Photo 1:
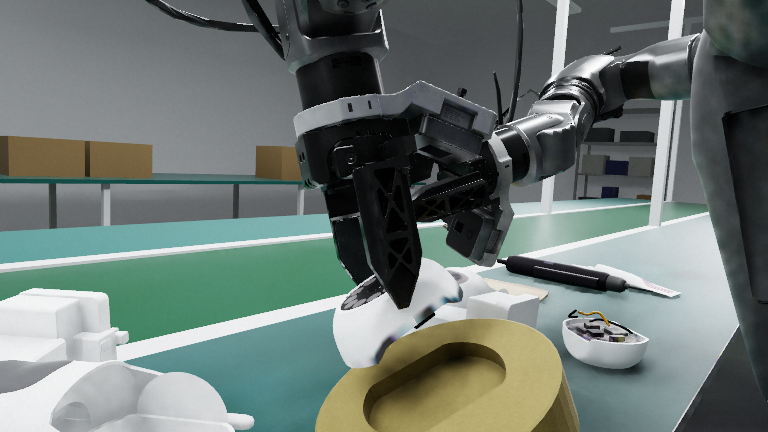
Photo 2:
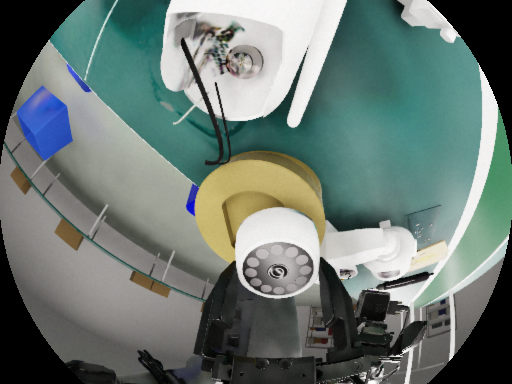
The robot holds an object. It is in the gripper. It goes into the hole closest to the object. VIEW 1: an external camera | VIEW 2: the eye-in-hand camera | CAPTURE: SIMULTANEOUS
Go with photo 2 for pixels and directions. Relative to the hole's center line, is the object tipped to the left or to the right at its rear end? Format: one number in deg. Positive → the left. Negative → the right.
-6
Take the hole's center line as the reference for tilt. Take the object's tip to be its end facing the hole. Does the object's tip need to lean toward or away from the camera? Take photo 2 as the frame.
It needs to lean toward the camera.
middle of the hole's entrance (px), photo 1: (432, 384)
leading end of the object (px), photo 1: (403, 324)
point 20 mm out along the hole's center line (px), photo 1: (421, 353)
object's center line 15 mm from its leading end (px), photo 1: (390, 304)
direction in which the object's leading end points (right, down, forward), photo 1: [0.51, 0.85, 0.12]
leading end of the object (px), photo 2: (278, 250)
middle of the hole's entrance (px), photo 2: (254, 228)
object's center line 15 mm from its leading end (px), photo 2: (278, 261)
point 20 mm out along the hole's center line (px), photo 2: (249, 240)
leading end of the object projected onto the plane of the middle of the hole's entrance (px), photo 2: (281, 232)
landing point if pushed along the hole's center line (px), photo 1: (418, 363)
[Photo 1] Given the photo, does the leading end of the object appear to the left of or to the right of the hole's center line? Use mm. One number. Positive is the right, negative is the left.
-3
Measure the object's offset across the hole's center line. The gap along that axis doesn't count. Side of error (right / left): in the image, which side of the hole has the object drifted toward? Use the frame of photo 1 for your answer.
Left
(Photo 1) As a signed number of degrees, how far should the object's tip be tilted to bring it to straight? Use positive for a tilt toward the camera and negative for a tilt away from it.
-6°
